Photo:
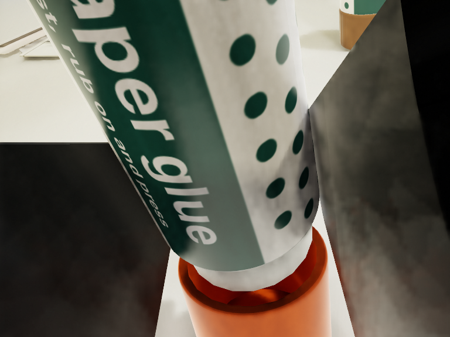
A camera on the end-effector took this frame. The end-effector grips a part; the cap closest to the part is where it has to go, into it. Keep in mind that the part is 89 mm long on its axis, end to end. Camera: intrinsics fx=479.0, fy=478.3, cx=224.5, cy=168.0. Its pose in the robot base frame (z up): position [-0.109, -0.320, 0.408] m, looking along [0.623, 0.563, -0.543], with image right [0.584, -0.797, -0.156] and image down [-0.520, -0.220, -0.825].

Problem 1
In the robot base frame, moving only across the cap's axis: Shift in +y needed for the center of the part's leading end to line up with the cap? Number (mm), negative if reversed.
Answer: 0
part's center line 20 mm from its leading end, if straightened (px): (232, 140)
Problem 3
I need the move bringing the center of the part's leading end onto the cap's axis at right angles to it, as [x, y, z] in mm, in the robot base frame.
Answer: [-0.2, 0.2, 0.0]
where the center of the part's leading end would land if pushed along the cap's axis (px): (252, 254)
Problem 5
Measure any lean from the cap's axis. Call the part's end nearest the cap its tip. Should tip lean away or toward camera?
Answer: toward
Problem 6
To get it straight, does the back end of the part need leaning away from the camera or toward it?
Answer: Away from the camera
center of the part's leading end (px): (248, 233)
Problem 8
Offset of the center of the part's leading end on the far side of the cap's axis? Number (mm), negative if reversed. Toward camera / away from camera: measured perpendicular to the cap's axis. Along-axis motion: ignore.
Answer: 0
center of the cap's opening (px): (250, 254)
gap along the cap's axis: 5 mm
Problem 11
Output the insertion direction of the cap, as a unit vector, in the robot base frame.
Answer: [0.00, 0.00, -1.00]
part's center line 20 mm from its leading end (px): (224, 161)
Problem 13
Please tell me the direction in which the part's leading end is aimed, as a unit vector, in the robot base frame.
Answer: [0.24, 0.09, -0.97]
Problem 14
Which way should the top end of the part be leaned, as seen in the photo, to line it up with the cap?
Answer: Right
